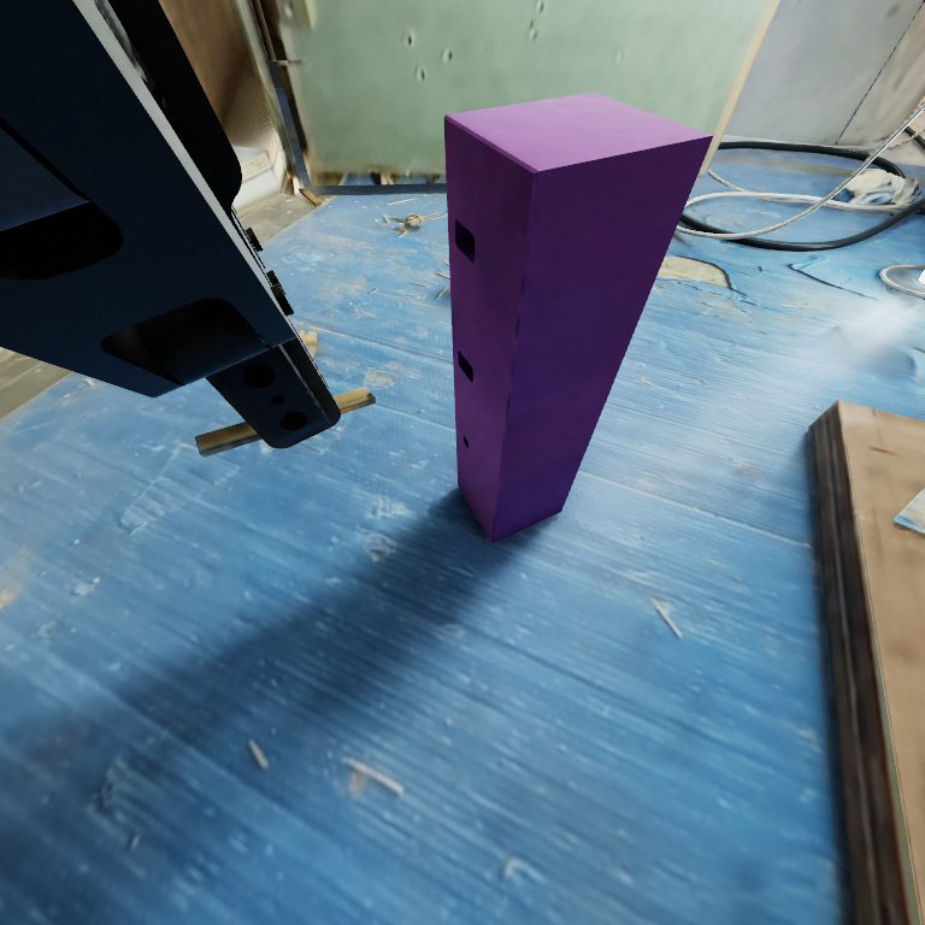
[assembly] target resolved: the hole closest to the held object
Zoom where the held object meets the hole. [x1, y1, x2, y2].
[320, 270, 510, 460]
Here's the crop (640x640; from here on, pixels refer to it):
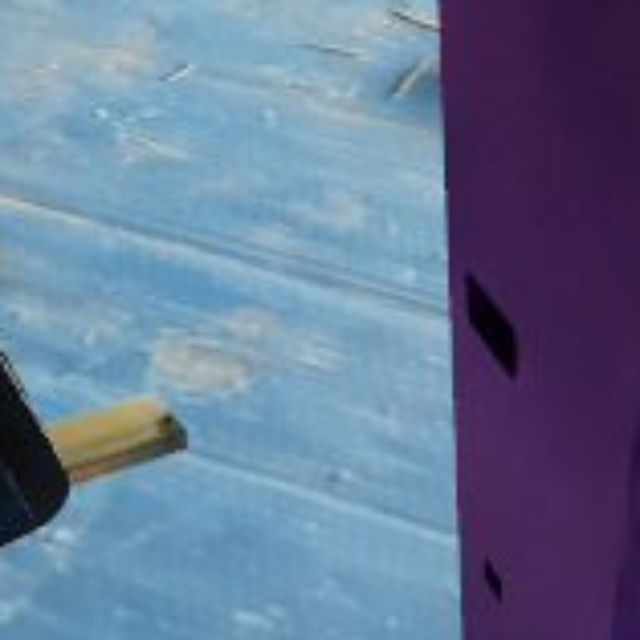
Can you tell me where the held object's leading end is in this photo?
[177, 418]
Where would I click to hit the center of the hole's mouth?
[490, 325]
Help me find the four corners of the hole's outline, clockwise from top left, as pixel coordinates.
[465, 266], [516, 333], [516, 385], [467, 318]
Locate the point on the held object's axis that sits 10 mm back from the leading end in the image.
[76, 448]
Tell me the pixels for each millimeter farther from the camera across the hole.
3.3
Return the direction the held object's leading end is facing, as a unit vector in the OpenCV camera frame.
[0.87, -0.35, 0.34]
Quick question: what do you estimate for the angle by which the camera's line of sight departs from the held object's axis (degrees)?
79
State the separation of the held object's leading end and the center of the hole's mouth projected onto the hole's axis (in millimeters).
33
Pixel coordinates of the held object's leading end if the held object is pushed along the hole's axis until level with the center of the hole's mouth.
[480, 318]
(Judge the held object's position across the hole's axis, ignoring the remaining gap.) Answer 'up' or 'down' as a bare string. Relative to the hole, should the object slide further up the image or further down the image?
down
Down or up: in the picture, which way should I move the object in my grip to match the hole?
down
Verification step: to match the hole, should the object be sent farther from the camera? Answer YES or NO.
NO
